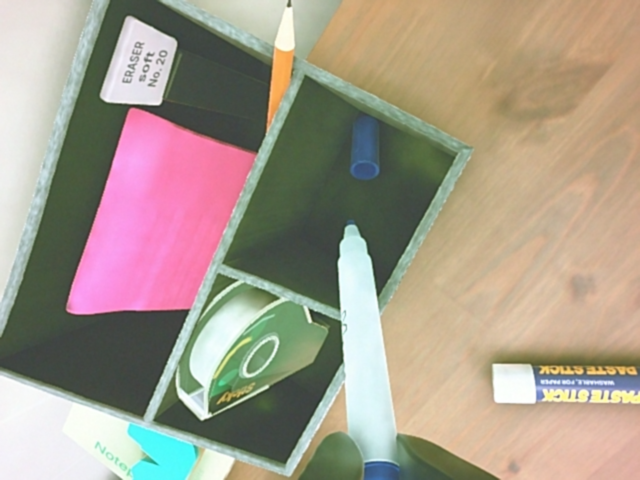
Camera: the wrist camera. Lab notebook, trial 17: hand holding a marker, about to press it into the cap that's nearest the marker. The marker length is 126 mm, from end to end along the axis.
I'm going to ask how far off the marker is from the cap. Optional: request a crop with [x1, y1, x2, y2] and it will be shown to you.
[250, 120, 420, 290]
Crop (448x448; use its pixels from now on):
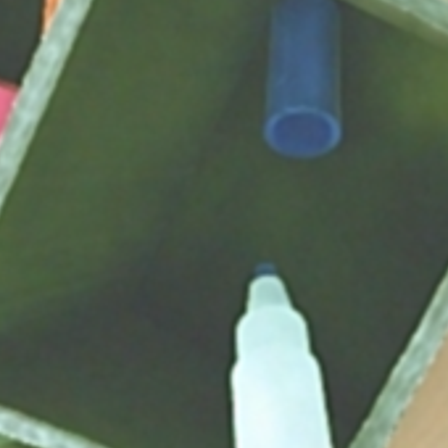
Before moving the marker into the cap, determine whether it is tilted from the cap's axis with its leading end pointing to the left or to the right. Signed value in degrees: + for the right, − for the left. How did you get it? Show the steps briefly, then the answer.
Leading end at (264, 269)
30 mm back along its center line: (276, 379)
If it were straight, that would be at (257, 412)
The difference has a component of 17.1 px to the right
At about 5.92 px/mm, that's 17.1 / 5.92 = 2.9 mm
Its tail end leans asin(2.9 / 30) = 6° that way, so its leading end points to the left
Final answer: -6
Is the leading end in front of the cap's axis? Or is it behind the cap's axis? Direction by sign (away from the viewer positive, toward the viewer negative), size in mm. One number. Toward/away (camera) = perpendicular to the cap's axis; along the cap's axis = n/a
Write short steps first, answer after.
Leading end at (264, 269), cap at (302, 133)
Gap along the axis ≈ 32.9 mm
Pushed straight in, it lands at (271, 134)
Its miss has a component of 1.4 px away from the viewer
Scale that way ≈ 3.34 px/mm
Offset = 1.4 / 3.34 = 0.4 mm
Final answer: 0.4
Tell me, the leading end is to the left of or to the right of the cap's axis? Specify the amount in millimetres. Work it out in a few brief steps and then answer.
Leading end at (264, 269), cap at (302, 133)
Gap along the axis ≈ 32.9 mm
Pushed straight in, it lands at (271, 134)
Its miss has a component of 30.3 px to the left
Scale that way ≈ 5.03 px/mm
Offset = 30.3 / 5.03 = 6.0 mm
Final answer: Left, 6.0 mm
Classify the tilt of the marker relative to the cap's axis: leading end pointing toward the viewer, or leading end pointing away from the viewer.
Away
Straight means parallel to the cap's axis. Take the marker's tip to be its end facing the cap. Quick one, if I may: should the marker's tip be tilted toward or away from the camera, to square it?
Toward
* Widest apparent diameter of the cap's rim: 62 px
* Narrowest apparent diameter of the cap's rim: 41 px
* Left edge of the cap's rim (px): (271, 132)
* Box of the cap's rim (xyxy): [271, 112, 333, 153]
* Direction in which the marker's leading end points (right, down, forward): [-0.01, -0.64, 0.77]
